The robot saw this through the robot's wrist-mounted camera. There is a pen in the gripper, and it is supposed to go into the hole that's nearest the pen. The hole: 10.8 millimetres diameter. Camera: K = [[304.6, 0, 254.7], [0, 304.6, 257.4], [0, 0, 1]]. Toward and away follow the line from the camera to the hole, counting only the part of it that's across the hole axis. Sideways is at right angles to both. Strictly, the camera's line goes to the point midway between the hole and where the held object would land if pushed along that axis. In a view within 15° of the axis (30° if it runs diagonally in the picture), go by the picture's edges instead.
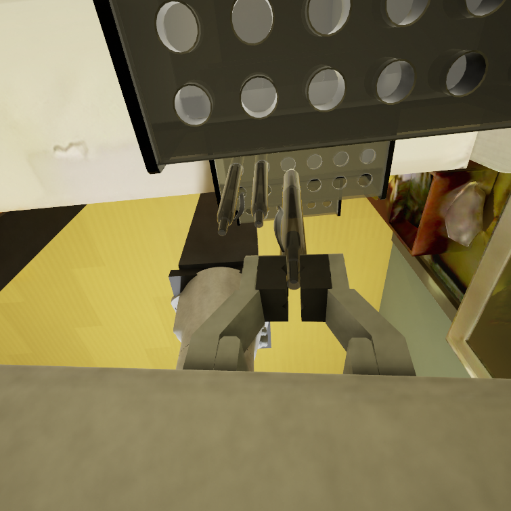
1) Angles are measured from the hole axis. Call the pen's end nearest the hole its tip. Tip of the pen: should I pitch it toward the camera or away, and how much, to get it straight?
Toward, 6.6°

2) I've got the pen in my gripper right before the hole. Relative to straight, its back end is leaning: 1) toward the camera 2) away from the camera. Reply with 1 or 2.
1

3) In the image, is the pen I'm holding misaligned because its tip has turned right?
Yes

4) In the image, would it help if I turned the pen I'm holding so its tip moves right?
No

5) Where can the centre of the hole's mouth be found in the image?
x=288, y=164

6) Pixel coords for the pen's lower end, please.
x=291, y=171

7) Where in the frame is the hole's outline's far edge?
x=290, y=171

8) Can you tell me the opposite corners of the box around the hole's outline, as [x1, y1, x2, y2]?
[281, 157, 295, 171]

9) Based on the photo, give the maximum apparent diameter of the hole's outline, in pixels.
14

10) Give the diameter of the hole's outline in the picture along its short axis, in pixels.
13

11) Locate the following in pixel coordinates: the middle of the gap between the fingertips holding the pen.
x=293, y=264

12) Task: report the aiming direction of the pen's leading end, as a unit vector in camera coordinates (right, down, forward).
[0.10, -0.51, 0.86]

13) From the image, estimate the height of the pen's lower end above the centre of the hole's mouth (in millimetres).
16

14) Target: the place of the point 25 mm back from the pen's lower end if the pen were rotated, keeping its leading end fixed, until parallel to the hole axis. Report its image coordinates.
x=295, y=183

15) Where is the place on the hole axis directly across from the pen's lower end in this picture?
x=290, y=172

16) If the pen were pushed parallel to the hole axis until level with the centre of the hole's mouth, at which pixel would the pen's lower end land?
x=288, y=163
